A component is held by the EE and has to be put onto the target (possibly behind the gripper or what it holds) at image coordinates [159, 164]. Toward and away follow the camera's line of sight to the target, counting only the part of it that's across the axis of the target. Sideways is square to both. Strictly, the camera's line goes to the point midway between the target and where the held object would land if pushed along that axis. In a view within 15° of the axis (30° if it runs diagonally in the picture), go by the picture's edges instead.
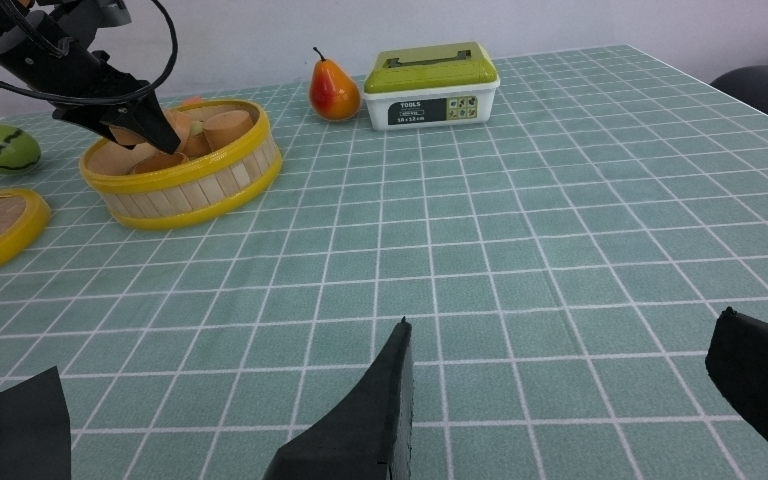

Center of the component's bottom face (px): (148, 133)
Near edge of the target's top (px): (164, 172)
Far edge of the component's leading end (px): (143, 126)
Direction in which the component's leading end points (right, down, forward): [0.11, 0.77, 0.63]
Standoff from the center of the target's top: 34.8 mm
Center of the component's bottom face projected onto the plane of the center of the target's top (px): (164, 160)

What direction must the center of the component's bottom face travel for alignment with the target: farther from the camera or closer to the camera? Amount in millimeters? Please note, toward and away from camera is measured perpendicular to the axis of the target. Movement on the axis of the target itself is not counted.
Can't tell exactly from this view: somewhere between 10.0 mm closer and 3.0 mm farther. I'd look again from closer, or from another side.

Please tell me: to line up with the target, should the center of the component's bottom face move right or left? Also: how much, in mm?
Left, 6.1 mm

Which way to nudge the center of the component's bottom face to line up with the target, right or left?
Left

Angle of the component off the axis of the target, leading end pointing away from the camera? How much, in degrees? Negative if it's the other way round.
-1
